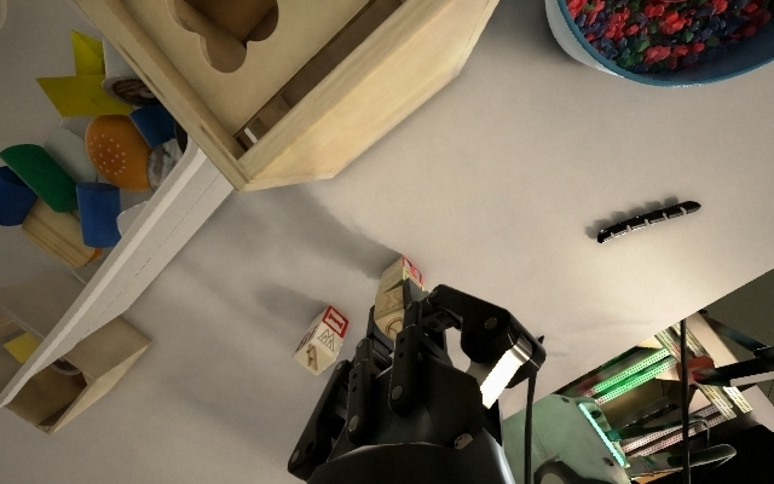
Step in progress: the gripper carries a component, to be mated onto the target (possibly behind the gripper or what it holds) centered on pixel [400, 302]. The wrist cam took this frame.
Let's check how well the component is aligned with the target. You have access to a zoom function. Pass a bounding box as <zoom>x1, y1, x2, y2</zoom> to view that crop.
<zoom>330, 240, 460, 370</zoom>
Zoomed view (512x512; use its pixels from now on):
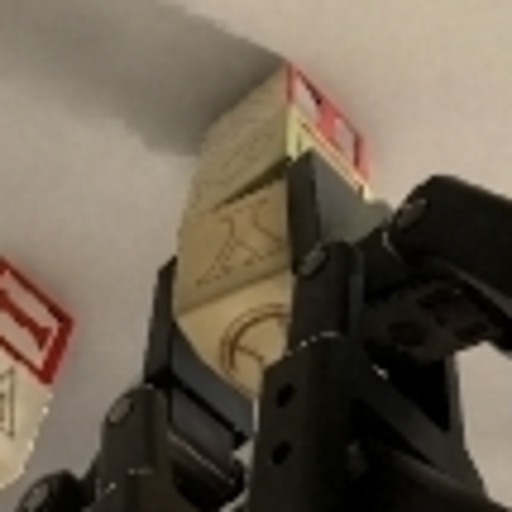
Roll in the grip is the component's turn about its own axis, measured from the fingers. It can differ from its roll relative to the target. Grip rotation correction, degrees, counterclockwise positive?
+16°
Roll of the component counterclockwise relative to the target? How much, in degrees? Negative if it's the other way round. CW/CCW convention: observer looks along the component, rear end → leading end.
-14
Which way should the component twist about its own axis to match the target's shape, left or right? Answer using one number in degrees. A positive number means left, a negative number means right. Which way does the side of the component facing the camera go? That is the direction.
14
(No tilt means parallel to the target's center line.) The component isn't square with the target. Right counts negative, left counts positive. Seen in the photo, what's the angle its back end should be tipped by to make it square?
4°
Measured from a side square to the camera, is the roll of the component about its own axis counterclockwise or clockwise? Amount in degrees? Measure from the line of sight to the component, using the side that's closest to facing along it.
23 degrees counterclockwise
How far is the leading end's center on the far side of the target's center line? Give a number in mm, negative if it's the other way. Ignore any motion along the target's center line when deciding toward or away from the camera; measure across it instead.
-0.4
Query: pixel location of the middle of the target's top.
(276, 245)
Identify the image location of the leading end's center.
(277, 249)
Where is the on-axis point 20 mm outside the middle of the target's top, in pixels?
(272, 299)
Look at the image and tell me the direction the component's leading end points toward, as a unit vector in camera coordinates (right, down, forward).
[0.01, -0.34, 0.94]
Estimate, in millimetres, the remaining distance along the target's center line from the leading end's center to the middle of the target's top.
2.3 mm
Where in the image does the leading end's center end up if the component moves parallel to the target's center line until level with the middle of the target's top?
(277, 243)
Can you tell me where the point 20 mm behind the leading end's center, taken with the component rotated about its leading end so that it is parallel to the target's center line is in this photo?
(273, 304)
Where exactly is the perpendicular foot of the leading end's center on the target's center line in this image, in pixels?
(275, 250)
